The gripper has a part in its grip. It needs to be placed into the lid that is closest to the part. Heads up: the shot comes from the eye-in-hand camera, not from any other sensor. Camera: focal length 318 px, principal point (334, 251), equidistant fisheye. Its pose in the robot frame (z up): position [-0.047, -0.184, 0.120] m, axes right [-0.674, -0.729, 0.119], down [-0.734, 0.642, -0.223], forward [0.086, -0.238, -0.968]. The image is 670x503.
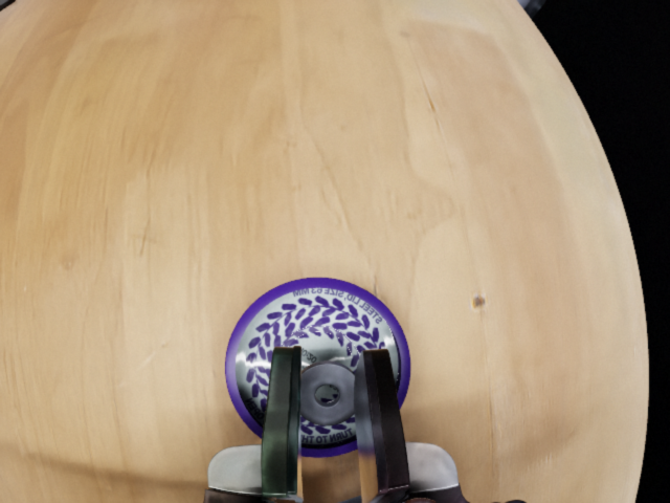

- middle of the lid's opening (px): (319, 371)
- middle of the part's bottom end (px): (326, 392)
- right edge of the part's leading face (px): (360, 391)
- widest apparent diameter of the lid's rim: 166 px
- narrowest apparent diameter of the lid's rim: 160 px
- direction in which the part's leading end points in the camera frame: [-0.09, 0.07, 0.99]
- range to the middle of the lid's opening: 11.1 cm
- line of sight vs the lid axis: 9.6 deg
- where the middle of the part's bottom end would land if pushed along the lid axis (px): (322, 383)
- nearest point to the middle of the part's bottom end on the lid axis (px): (322, 378)
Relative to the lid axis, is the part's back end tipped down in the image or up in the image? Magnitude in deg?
9.1 deg down
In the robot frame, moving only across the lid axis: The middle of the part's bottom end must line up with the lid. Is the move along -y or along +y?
-y
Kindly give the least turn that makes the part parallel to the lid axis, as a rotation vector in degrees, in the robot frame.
[7, 6, 0]
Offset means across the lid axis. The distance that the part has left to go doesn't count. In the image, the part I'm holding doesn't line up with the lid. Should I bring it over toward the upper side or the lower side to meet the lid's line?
upper
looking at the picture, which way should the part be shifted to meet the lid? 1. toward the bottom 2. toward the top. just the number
2
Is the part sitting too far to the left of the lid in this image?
No
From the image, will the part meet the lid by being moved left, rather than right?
Yes
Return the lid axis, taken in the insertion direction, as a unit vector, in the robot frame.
[0.00, 0.00, -1.00]
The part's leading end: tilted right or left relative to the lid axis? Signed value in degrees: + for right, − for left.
1.7
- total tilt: 9.3 deg
